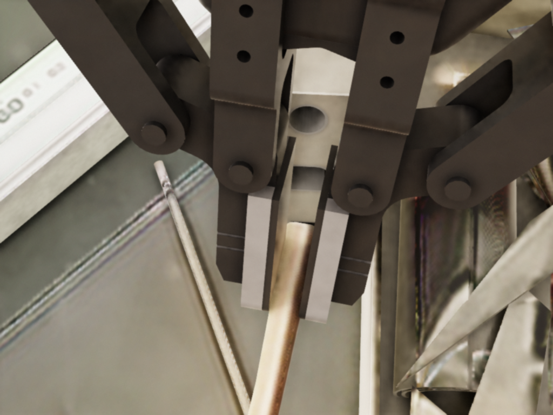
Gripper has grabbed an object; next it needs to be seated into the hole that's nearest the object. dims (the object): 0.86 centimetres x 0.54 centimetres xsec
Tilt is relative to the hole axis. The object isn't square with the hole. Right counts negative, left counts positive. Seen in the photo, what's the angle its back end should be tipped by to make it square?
-7°

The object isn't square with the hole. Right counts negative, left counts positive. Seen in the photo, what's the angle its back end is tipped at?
7°

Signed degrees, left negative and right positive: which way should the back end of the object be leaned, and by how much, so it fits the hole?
+7°

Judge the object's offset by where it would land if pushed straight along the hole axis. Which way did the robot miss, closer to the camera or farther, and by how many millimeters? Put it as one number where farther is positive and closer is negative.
+1.8 mm

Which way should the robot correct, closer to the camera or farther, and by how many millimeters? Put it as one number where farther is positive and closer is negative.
-1.8 mm
